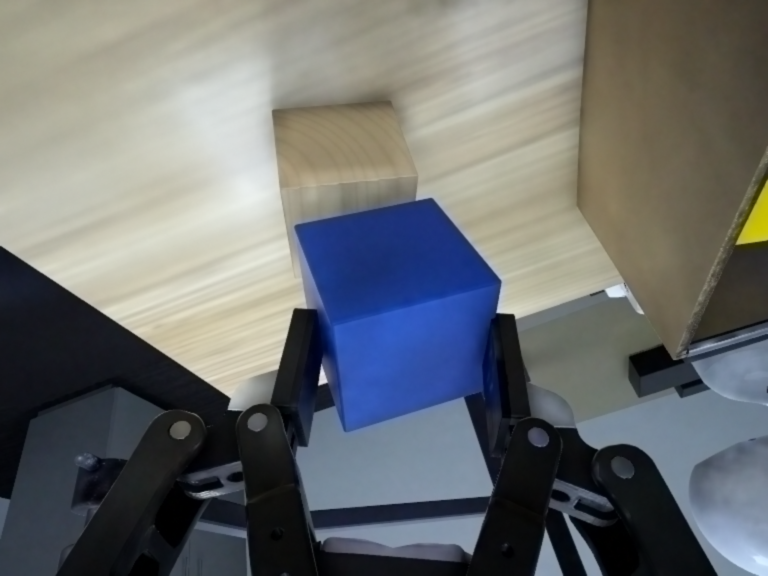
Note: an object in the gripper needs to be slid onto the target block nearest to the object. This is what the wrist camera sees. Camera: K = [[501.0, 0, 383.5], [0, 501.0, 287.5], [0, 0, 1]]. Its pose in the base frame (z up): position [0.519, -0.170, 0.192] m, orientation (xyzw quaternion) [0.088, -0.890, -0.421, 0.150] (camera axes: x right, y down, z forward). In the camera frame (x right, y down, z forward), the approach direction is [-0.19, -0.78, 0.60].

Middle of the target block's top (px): (351, 231)
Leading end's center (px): (368, 267)
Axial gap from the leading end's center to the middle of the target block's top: 19.1 mm
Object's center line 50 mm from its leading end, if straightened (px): (395, 383)
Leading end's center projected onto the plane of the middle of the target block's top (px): (359, 231)
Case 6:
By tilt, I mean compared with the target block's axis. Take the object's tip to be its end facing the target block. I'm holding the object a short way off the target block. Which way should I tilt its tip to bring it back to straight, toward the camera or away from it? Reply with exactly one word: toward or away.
toward
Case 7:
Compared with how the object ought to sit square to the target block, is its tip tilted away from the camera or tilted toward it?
Away from the camera
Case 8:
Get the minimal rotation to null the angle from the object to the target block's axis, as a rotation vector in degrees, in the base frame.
[-13, 5, 0]
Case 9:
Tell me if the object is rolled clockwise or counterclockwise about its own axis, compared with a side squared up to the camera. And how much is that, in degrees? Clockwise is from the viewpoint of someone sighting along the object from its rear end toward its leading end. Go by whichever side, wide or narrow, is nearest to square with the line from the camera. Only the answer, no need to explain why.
Clockwise, 19°
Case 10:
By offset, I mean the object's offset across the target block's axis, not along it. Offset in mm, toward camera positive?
-0.9 mm
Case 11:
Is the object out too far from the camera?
Yes
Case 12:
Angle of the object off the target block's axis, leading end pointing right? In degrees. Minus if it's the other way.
-9
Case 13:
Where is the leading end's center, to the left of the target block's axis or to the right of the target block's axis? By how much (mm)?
Right, 3.2 mm
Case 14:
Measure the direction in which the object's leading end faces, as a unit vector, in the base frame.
[0.08, 0.23, -0.97]
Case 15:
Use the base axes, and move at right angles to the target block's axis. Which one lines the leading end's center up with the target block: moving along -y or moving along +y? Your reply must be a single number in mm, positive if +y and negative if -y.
0.4
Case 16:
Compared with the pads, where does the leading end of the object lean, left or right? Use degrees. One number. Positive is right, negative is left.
-23
